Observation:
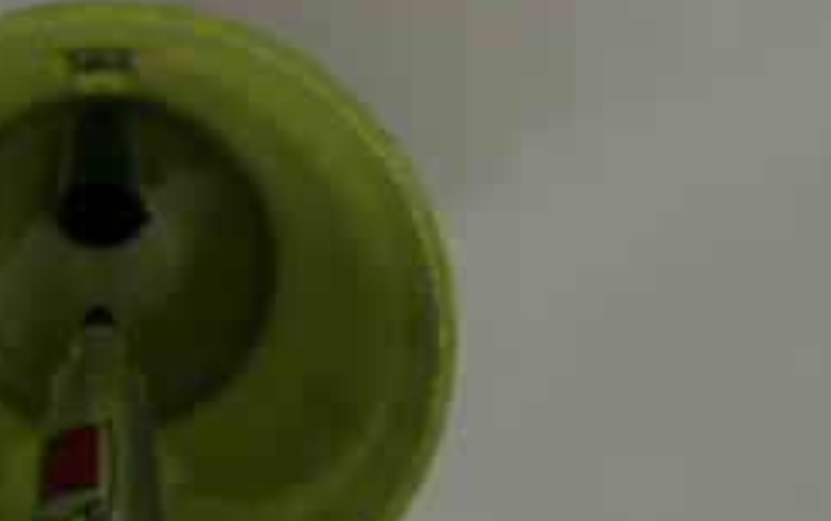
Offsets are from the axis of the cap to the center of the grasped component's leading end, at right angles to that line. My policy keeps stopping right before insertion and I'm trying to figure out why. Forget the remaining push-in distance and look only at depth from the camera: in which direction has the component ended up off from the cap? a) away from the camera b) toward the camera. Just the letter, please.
a
